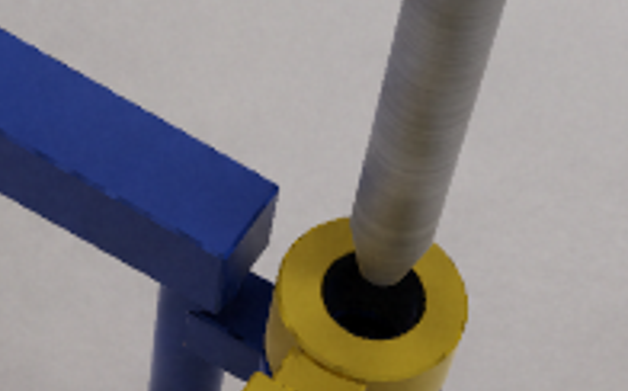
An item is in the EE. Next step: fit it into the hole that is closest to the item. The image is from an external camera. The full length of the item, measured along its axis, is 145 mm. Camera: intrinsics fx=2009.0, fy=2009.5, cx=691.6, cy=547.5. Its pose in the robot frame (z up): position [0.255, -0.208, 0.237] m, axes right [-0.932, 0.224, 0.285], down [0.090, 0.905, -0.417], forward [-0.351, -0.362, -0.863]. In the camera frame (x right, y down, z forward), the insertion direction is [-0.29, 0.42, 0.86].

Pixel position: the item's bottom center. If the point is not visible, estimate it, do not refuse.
(381, 266)

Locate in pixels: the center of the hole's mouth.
(373, 294)

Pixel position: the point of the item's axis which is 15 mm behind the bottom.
(416, 138)

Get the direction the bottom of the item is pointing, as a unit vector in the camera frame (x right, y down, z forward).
[-0.28, 0.44, 0.85]

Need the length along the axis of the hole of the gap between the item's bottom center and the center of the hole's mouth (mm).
1.4

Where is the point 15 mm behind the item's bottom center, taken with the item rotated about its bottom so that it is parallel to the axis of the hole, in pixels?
(416, 144)

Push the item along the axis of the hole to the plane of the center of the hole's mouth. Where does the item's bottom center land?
(379, 276)

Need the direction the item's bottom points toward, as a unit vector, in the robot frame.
[0.01, 0.03, -1.00]

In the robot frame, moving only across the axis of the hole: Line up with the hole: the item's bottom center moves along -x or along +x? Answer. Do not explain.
+x

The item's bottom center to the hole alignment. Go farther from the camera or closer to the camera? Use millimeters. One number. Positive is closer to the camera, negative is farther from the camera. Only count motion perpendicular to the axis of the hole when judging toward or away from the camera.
1.6

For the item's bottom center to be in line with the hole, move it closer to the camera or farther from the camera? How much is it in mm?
1.6 mm closer

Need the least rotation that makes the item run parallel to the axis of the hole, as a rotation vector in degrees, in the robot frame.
[-2, 0, 0]

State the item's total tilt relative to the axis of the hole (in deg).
2
